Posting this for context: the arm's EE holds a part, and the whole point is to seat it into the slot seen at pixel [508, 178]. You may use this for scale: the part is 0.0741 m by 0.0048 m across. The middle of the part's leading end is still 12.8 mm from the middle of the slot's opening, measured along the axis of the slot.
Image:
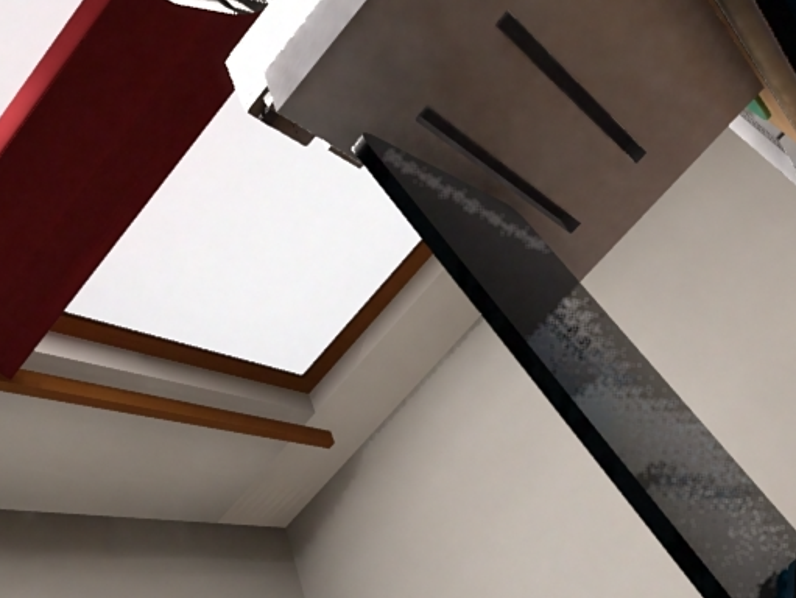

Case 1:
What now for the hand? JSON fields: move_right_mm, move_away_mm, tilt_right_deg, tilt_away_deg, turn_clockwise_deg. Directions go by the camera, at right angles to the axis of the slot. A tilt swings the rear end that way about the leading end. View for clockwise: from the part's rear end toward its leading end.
{"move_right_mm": 17.8, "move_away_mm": 20.9, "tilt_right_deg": -6, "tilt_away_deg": -18, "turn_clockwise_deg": 1}
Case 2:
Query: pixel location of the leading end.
[442, 179]
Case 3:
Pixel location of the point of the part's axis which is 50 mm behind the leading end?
[535, 290]
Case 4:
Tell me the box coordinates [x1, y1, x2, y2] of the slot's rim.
[414, 105, 581, 234]
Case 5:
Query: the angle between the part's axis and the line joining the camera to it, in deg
50°
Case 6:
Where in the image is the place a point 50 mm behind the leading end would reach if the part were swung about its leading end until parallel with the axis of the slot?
[499, 272]
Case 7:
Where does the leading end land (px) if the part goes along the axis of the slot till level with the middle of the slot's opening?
[430, 159]
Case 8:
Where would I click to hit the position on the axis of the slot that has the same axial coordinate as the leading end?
[521, 196]
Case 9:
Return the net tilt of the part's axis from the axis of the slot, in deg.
19°
